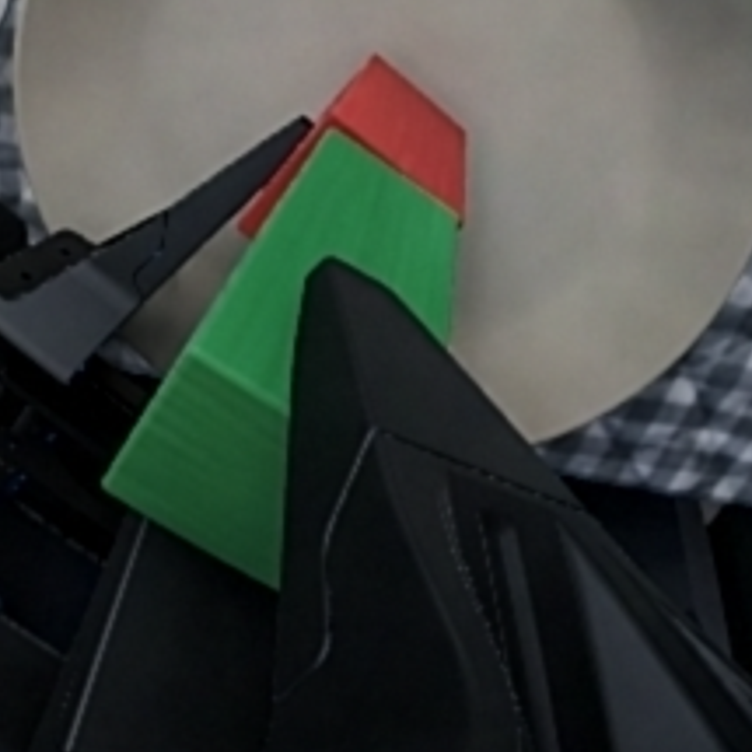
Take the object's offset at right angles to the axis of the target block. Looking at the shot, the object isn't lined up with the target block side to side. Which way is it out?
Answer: Right
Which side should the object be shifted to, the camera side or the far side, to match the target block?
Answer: The far side, 1.5 mm.
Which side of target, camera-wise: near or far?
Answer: Near.
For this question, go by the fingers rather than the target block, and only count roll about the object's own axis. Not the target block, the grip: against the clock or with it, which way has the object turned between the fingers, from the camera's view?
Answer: against
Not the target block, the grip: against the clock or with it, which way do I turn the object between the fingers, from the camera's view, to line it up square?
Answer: with
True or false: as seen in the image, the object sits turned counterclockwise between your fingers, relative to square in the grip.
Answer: True
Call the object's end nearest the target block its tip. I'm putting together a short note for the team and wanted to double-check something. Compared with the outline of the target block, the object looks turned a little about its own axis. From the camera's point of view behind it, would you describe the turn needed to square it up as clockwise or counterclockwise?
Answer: Clockwise
